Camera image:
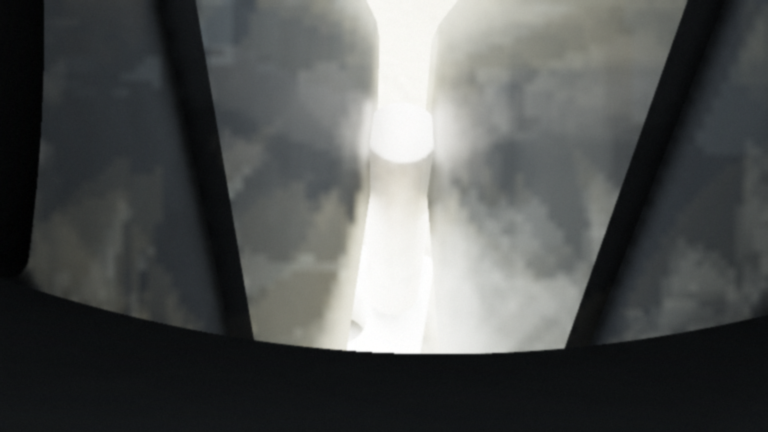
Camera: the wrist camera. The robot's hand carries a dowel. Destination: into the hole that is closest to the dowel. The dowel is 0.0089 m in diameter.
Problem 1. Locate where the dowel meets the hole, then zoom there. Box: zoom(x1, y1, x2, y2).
zoom(270, 132, 570, 432)
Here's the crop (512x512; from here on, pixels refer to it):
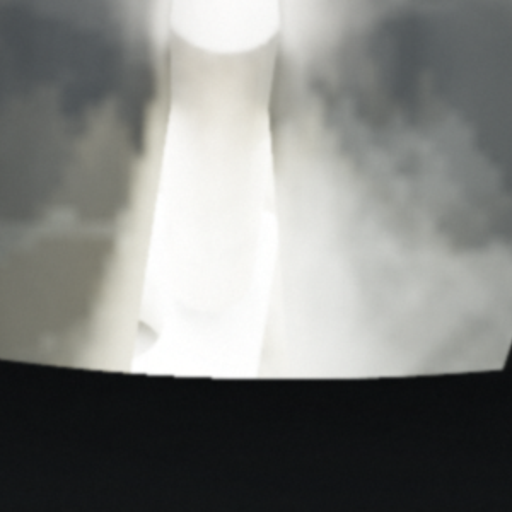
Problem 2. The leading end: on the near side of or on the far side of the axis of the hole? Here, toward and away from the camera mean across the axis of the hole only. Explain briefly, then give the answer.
Leading end at [209, 271], hole at [116, 311]
Gap along the axis ≈ 3.6 mm
Pushed straight in, it lands at [208, 285]
Its miss has a component of 25.5 px to the far side
Scale that way ≈ 9.19 px/mm
Offset = 25.5 / 9.19 = 2.8 mm
So: far side
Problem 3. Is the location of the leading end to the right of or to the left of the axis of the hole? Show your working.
Leading end at [209, 271], hole at [116, 311]
Gap along the axis ≈ 3.6 mm
Pushed straight in, it lands at [208, 285]
Its miss has a component of 92.2 px right
Scale that way ≈ 9.82 px/mm
Offset = 92.2 / 9.82 = 9.4 mm
So: right
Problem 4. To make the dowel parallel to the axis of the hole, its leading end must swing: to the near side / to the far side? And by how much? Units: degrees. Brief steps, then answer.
If it were straight, the dowel would be seen about 23° from end-on
It's seen about 23° from end-on
Its upper end leans 23 - 23 = 0°
So: 0°
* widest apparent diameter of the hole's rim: 102 px
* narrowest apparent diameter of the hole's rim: 95 px
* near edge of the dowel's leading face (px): [210, 313]
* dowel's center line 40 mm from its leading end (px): [222, 58]
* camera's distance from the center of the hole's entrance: 14.1 cm
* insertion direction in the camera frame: [-0.02, 0.47, 0.88]
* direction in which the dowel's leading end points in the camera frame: [-0.01, 0.48, 0.88]
